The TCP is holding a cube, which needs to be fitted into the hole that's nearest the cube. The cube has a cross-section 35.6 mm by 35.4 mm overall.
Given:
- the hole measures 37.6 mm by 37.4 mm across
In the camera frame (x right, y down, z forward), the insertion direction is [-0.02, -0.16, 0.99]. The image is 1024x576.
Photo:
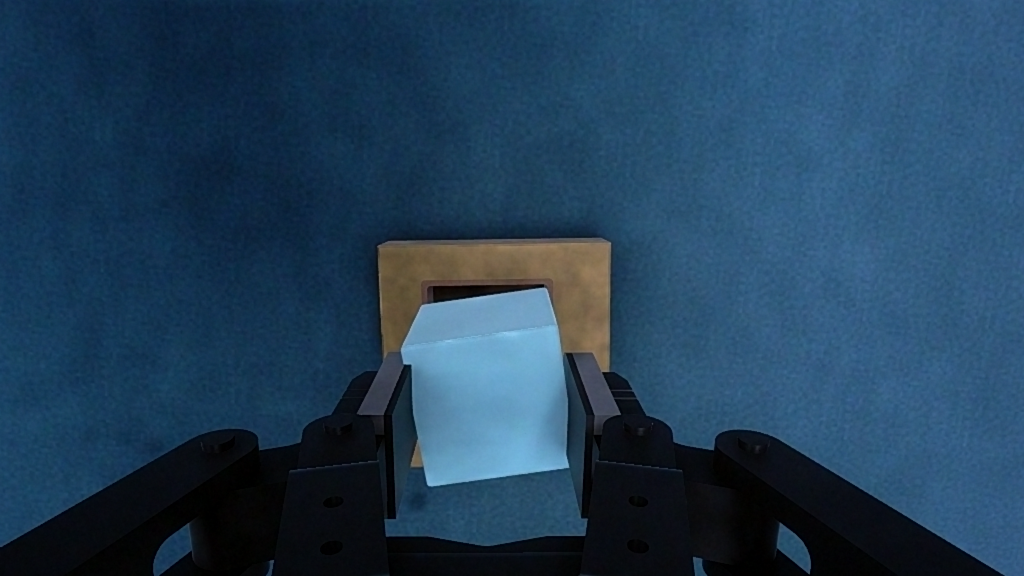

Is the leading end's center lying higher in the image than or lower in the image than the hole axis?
higher
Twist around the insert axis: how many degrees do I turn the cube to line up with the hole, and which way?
7°, clockwise
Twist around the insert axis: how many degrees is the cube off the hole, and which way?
7°, counterclockwise
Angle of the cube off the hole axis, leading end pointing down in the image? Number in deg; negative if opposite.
-5
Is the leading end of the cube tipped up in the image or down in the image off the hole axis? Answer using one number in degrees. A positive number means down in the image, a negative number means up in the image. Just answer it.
-5
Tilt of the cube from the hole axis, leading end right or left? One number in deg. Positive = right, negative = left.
0
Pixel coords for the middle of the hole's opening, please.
(488, 343)
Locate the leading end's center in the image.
(492, 354)
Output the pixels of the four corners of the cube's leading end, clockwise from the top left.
(420, 304), (546, 286), (562, 402), (441, 419)
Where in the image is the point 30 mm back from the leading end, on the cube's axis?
(491, 397)
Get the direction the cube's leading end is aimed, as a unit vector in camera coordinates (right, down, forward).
[-0.02, -0.24, 0.97]
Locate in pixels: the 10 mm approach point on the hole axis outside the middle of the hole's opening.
(487, 351)
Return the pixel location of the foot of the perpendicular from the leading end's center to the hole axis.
(486, 359)
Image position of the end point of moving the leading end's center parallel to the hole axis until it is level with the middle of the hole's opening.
(493, 338)
